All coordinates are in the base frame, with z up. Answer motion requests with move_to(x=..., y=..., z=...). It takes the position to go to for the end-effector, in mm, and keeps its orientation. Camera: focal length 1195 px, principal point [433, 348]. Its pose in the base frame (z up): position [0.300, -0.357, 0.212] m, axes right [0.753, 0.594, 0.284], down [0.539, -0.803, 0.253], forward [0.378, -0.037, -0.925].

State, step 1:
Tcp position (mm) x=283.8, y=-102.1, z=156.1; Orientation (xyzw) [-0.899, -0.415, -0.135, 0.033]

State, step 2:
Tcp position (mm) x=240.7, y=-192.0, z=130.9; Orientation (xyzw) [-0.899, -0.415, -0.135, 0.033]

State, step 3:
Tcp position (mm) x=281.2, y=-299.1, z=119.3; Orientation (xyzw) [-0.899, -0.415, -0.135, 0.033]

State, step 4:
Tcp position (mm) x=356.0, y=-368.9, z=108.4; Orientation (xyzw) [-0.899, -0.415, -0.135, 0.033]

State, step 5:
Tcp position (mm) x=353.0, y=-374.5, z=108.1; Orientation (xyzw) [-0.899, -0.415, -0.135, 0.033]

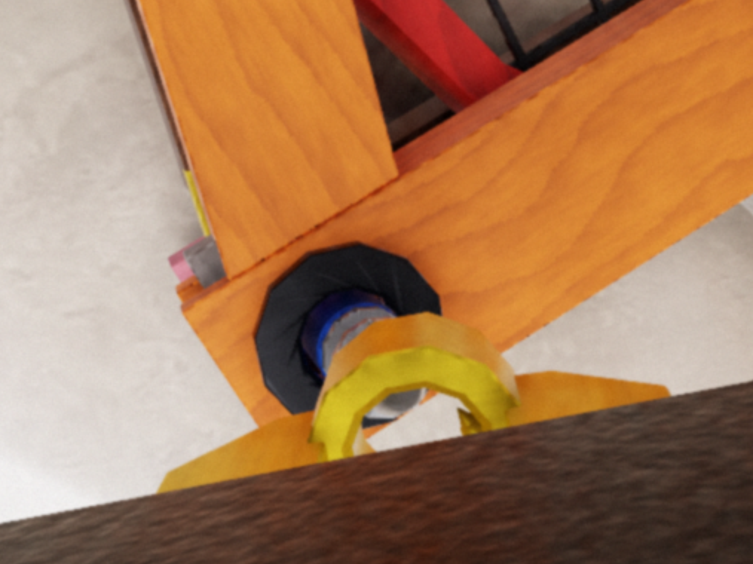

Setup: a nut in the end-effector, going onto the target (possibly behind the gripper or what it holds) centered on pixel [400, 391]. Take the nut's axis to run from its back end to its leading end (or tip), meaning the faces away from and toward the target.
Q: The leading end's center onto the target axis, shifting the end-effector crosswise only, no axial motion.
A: move_to(x=353.4, y=-374.7, z=108.1)
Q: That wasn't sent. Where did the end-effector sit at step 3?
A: x=281.2, y=-299.1, z=119.3
